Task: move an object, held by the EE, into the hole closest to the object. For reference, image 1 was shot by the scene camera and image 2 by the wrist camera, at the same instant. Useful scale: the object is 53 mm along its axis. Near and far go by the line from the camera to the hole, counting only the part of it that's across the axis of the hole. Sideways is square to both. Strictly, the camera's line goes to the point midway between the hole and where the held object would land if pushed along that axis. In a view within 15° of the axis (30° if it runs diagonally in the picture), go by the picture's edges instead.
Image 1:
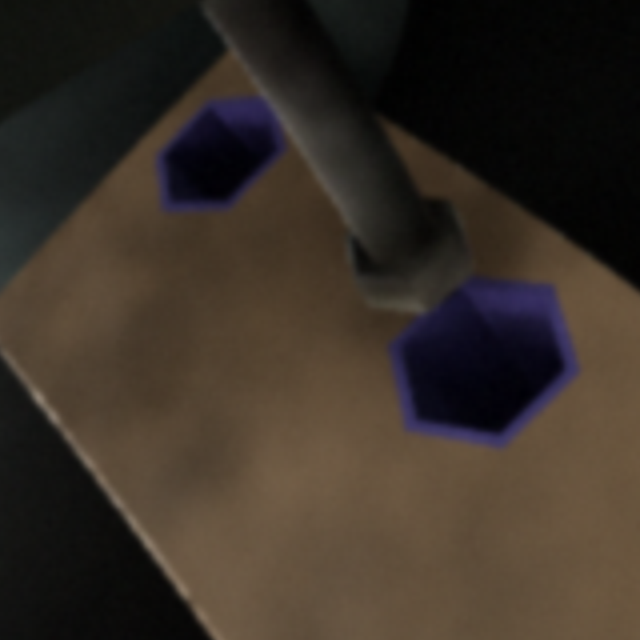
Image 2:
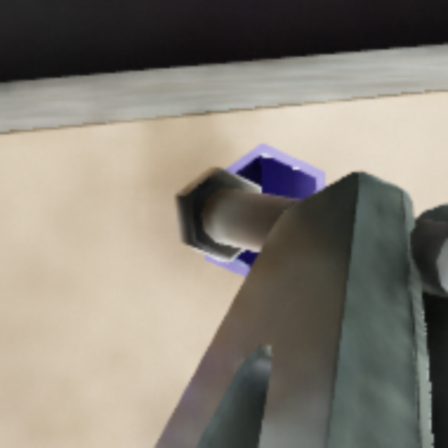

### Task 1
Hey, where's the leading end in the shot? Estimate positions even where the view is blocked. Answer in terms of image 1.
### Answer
[420, 270]

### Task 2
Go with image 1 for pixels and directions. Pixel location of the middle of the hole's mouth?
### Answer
[480, 357]

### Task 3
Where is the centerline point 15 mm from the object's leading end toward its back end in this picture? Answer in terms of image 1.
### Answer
[336, 128]

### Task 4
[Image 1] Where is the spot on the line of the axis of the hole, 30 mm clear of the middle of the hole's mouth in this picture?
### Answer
[251, 75]

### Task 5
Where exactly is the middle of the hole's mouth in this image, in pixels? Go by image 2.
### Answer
[265, 215]

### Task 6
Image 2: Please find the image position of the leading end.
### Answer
[212, 212]

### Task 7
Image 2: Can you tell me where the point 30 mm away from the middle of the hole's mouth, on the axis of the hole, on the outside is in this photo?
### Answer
[388, 275]

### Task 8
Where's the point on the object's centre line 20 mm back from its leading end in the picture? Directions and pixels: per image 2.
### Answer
[291, 228]

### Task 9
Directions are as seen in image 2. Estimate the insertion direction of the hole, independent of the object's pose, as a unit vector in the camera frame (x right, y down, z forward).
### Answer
[-0.37, -0.15, 0.92]

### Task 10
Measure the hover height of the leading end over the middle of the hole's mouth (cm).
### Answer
0.32

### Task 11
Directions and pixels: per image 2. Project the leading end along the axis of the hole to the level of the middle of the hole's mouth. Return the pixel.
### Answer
[202, 207]

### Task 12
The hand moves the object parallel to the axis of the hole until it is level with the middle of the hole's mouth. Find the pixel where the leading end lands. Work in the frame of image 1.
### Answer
[438, 295]

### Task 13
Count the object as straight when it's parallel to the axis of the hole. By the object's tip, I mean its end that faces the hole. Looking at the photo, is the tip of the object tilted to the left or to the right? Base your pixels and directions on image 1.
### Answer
To the left.

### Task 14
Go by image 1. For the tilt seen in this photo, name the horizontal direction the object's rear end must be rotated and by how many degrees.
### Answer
Left, 6°

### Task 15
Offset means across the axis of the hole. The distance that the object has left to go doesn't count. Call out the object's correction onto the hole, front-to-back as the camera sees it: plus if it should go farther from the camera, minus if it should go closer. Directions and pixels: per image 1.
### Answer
-7.0 mm
